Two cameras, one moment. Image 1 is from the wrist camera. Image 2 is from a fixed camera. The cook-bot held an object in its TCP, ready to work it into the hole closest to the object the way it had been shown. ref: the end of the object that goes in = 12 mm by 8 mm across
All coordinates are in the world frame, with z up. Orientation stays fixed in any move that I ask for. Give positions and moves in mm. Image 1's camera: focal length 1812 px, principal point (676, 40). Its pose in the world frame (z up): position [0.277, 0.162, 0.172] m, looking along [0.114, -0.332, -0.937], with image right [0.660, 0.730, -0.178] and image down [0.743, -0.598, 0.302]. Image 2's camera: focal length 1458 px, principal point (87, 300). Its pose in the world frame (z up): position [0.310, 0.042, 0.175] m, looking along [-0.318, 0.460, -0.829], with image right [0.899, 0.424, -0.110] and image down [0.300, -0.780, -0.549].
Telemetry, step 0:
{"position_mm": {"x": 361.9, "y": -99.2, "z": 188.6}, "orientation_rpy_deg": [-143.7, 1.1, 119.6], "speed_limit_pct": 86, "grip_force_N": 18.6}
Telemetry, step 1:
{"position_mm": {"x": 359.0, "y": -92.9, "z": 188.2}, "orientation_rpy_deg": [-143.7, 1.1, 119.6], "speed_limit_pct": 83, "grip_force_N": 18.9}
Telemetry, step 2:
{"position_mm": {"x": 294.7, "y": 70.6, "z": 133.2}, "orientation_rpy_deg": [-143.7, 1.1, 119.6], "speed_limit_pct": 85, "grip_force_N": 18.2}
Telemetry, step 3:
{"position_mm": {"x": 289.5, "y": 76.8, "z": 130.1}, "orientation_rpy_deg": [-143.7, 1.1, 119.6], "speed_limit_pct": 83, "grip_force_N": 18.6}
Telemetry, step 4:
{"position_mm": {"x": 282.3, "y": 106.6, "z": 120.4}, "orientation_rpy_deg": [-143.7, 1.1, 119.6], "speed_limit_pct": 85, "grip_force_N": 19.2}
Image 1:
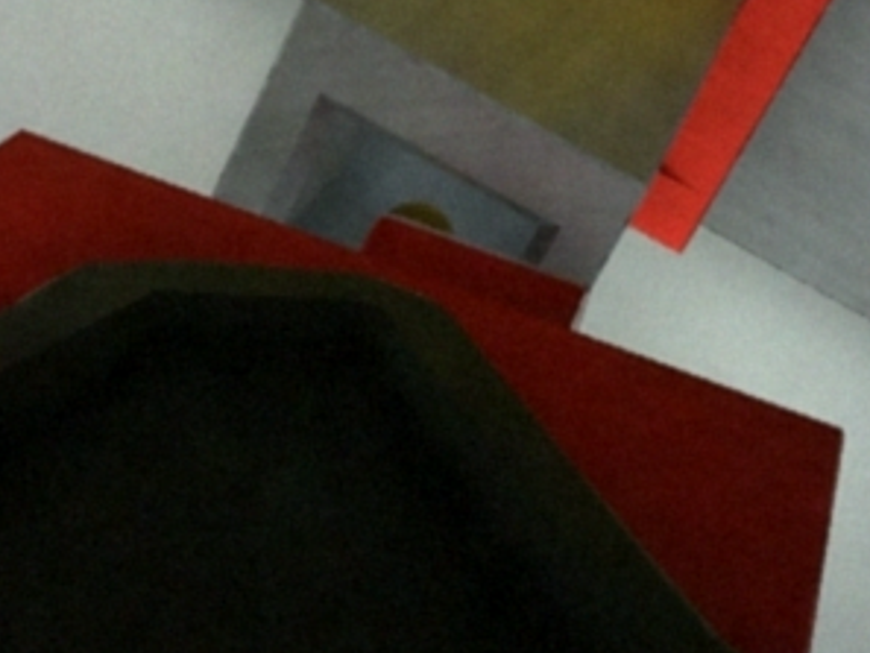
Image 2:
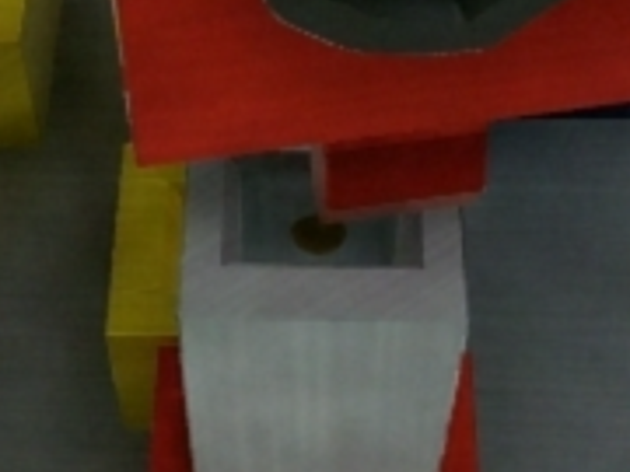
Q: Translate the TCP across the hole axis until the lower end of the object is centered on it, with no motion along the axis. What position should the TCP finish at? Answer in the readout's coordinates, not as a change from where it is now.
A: {"x": 277.4, "y": 103.9, "z": 120.4}

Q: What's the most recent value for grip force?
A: 19.2 N
